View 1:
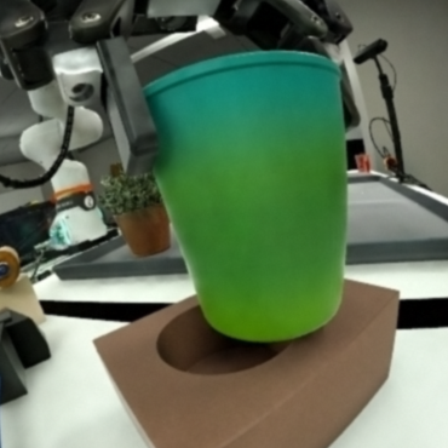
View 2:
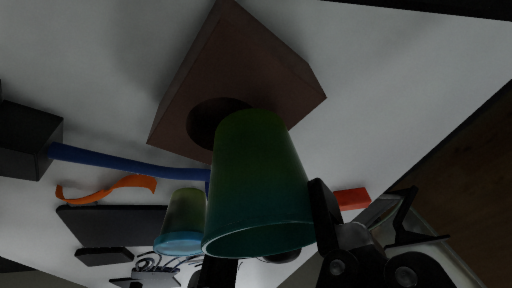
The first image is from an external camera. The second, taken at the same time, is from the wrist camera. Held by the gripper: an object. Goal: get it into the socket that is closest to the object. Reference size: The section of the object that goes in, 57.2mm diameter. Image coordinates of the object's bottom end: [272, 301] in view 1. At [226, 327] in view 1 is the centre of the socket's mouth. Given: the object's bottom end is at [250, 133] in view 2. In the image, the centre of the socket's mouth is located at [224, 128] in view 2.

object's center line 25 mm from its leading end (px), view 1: [264, 238]
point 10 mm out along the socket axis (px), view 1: [221, 305]
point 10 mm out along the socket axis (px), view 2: [224, 137]
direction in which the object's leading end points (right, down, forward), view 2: [-0.13, -0.78, 0.61]
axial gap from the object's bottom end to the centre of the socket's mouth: 9.2 mm
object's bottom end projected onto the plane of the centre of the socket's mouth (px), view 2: [249, 124]
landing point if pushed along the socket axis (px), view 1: [274, 322]
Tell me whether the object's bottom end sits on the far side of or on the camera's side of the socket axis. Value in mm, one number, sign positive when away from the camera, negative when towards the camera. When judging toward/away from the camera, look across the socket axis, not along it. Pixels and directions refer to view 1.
-2.7
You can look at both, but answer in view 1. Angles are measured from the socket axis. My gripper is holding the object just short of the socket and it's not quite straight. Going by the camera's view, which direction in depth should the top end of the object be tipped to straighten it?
Away from the camera
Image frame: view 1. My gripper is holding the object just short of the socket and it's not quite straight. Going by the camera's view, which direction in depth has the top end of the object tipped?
Toward the camera
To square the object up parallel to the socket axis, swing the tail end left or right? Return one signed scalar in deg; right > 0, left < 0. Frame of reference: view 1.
0
